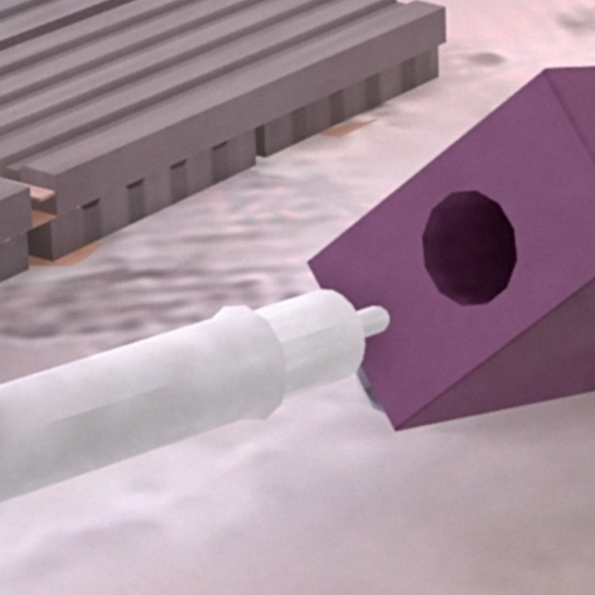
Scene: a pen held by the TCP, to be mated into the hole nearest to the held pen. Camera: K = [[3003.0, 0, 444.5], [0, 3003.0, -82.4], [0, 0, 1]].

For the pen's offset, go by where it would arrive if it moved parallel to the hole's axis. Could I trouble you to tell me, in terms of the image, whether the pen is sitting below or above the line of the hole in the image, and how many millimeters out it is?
Below, 6 mm
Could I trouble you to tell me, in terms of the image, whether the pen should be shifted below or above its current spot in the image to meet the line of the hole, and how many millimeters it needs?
Above, 6 mm
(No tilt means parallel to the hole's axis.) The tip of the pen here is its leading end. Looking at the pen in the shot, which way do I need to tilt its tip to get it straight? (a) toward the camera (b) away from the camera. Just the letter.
b
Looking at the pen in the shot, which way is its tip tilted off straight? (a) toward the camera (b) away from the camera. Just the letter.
a
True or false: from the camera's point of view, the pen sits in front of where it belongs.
False
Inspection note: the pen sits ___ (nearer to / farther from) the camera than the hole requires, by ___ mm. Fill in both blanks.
Farther from, 2 mm
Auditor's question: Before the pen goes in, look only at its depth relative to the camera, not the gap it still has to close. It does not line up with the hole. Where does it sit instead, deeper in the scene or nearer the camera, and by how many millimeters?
Deeper in the scene, 2 mm
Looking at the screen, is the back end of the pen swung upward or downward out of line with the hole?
downward
